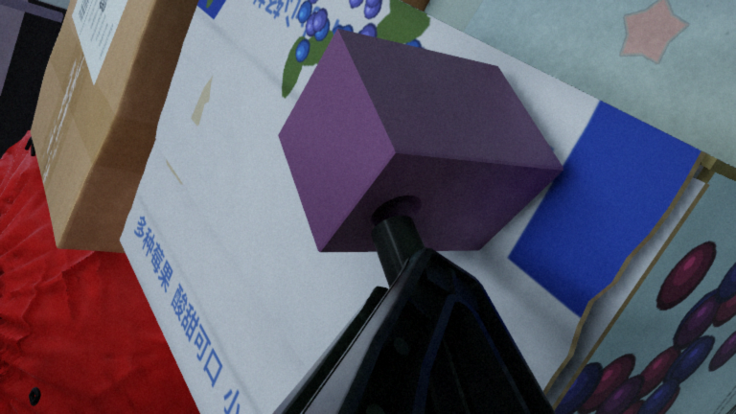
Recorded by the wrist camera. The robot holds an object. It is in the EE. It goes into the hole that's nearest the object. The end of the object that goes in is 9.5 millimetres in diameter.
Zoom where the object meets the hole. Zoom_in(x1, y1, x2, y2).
zoom_in(320, 170, 440, 290)
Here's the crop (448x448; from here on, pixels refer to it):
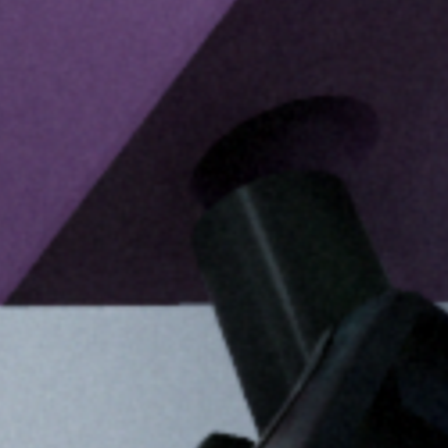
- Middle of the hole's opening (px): (285, 157)
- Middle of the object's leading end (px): (269, 218)
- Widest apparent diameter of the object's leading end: 166 px
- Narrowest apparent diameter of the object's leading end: 77 px
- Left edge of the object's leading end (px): (191, 250)
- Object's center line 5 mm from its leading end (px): (300, 295)
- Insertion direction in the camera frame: [-0.33, -0.79, 0.51]
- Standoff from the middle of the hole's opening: 4.0 mm
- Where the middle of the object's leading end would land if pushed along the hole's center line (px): (244, 159)
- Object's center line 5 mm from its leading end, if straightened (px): (302, 295)

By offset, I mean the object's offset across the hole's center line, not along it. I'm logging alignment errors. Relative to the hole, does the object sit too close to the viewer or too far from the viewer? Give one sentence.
It sits too close to the viewer.

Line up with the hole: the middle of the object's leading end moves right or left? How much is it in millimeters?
2.1 mm right

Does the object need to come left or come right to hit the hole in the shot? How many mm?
Right, 2.1 mm

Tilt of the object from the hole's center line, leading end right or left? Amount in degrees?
1° right
